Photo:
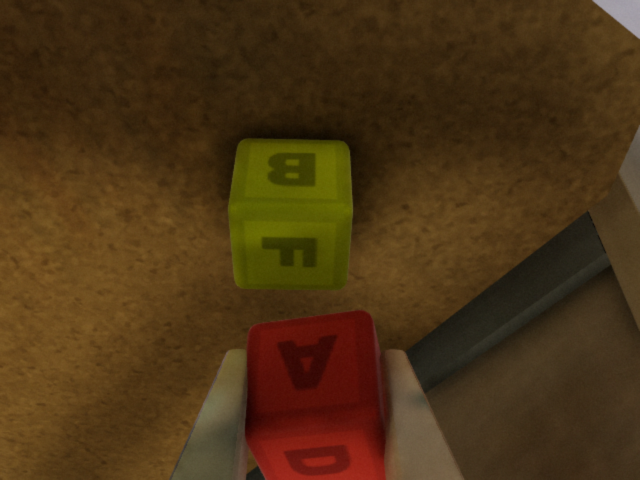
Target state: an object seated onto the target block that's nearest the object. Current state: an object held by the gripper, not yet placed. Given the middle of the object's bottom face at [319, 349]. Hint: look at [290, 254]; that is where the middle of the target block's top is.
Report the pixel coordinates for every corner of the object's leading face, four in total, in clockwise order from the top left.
[248, 320], [368, 304], [384, 375], [277, 388]
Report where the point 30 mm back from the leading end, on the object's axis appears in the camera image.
[320, 445]
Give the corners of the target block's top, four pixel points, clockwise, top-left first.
[230, 211], [349, 213], [343, 293], [236, 291]
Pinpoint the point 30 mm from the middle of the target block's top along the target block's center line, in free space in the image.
[286, 338]
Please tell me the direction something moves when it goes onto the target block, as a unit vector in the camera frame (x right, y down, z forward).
[0.00, -0.69, 0.72]
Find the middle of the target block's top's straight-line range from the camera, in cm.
19.5 cm
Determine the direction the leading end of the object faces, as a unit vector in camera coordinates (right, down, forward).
[-0.01, -0.69, 0.72]
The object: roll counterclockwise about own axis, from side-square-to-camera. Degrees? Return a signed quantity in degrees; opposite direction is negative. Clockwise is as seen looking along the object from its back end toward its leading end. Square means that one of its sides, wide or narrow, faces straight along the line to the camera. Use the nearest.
10.9
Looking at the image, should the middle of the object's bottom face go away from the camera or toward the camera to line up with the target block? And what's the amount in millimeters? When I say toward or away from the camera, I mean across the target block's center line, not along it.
toward, 19.2 mm
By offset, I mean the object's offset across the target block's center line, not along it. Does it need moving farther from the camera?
No.
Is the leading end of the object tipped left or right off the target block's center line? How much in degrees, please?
left, 0.4°
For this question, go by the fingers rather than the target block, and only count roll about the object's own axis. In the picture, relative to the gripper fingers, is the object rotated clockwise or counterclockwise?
It's rotated counterclockwise.
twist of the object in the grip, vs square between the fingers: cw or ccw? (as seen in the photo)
ccw
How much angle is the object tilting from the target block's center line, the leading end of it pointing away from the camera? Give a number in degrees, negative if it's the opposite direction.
-0.1
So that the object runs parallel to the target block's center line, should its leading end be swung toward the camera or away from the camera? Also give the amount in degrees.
away, 0.1°
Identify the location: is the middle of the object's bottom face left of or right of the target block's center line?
right
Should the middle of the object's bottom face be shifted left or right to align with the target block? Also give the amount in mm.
left, 9.0 mm
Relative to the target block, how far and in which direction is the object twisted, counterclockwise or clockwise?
It's twisted 12.7° counterclockwise.
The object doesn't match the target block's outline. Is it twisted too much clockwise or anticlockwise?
anticlockwise
